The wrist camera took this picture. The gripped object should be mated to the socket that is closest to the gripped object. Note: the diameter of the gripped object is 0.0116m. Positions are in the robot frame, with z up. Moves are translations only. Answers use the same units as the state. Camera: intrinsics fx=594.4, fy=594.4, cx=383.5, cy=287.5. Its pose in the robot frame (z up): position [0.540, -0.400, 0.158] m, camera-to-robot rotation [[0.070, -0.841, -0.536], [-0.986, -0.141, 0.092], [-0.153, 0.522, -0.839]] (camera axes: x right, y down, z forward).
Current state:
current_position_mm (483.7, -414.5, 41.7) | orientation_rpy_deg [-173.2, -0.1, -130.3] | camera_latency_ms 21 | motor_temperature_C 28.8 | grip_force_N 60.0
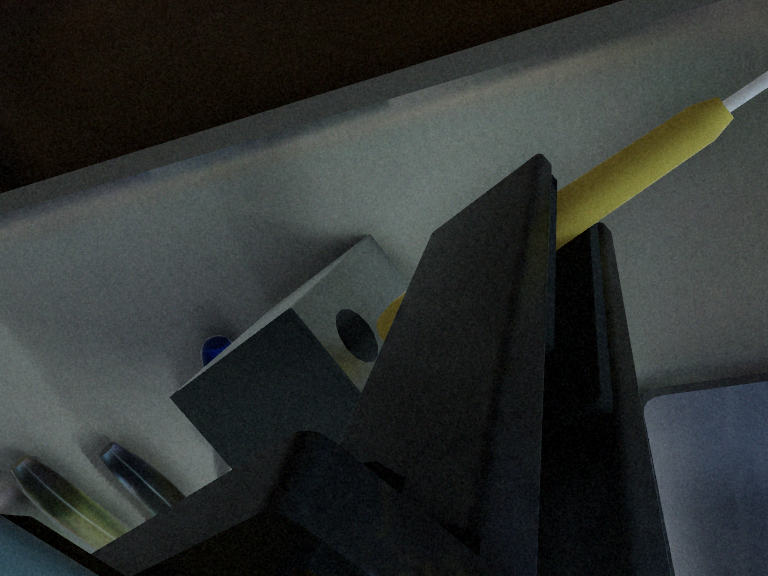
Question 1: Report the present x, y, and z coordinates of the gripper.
(483.7, -414.5, 41.7)
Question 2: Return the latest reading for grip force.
60.0 N
